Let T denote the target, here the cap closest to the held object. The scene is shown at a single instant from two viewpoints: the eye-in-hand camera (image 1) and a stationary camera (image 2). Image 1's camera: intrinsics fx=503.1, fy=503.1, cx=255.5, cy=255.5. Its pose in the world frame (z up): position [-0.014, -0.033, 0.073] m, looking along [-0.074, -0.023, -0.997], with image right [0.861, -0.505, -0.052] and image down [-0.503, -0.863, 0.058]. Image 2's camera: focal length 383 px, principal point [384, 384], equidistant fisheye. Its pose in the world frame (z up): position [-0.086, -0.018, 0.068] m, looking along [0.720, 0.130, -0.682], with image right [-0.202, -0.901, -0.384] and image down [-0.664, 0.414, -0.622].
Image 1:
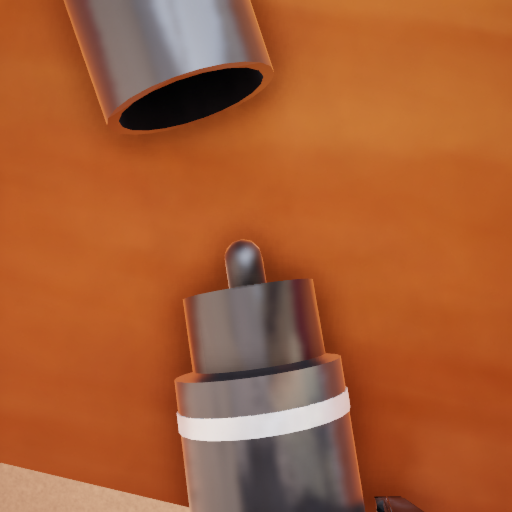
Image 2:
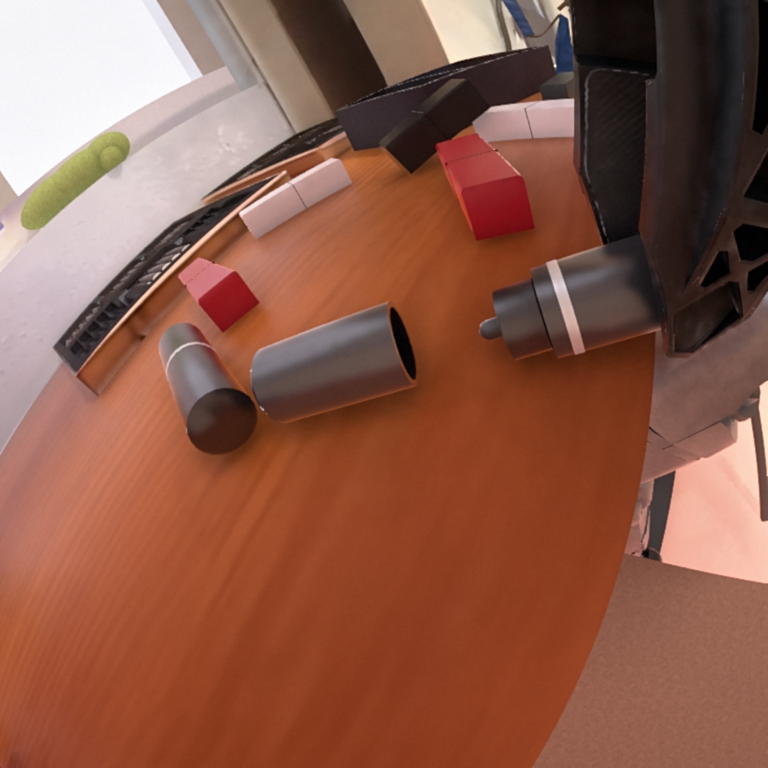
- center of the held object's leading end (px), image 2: [479, 333]
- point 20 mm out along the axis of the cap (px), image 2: [485, 318]
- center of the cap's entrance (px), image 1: [192, 101]

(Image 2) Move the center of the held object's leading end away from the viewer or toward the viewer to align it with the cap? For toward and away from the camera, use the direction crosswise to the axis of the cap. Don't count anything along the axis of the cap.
toward

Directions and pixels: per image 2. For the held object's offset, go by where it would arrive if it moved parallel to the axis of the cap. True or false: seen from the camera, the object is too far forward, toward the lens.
False
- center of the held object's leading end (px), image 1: [240, 239]
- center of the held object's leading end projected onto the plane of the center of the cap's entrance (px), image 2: [409, 354]
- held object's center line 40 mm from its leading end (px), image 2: [642, 283]
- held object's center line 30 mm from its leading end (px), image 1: [273, 478]
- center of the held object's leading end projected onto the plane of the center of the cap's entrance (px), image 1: [196, 109]

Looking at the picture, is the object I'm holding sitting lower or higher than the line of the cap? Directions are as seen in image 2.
lower

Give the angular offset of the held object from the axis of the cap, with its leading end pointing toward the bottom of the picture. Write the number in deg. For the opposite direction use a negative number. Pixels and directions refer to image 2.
+1

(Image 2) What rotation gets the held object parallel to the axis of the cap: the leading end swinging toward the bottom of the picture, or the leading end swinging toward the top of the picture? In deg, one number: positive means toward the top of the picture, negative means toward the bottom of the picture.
+1

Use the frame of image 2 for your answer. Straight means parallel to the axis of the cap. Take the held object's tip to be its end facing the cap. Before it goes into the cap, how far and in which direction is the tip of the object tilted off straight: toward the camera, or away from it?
14° away from the camera

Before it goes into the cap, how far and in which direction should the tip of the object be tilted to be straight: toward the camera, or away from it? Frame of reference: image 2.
14° toward the camera
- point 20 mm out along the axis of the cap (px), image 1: [245, 257]
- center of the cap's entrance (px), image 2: [403, 343]

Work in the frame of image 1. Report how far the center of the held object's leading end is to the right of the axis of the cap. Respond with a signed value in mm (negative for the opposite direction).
+0.1
